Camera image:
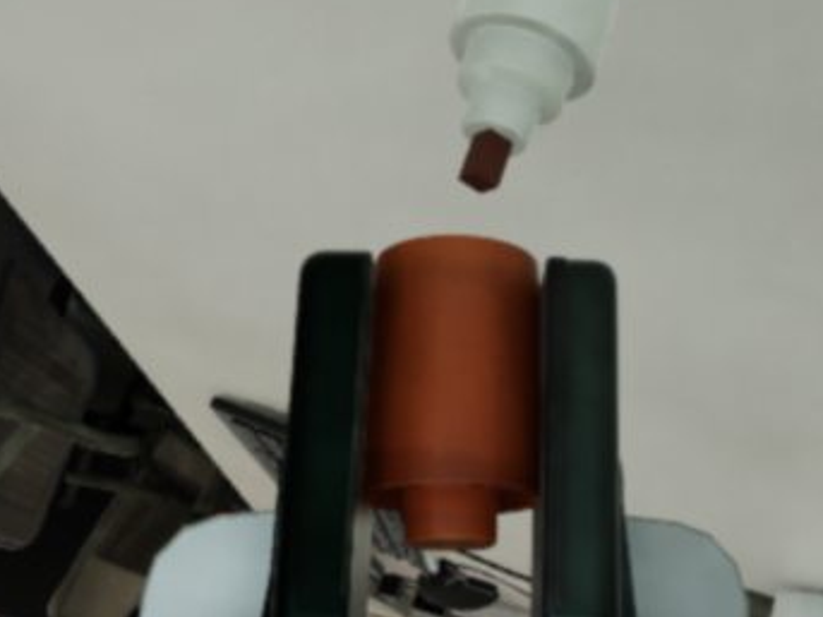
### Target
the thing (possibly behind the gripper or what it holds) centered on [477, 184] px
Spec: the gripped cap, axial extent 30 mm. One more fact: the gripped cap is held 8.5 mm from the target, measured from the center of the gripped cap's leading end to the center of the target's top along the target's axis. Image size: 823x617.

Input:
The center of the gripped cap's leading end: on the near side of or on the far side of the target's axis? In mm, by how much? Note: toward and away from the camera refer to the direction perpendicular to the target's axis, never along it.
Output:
far side, 3.6 mm
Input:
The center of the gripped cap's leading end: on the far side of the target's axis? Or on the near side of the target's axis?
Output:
far side
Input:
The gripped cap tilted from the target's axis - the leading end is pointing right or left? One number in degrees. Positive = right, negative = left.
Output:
-16
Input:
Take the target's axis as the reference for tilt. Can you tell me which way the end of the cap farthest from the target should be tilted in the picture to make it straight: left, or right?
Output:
Left
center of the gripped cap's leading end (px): x=457, y=265
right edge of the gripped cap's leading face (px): x=537, y=270
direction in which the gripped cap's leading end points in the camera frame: [0.00, -0.92, 0.39]
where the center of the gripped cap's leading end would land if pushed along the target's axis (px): x=479, y=200
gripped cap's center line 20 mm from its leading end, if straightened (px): x=398, y=435
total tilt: 16°
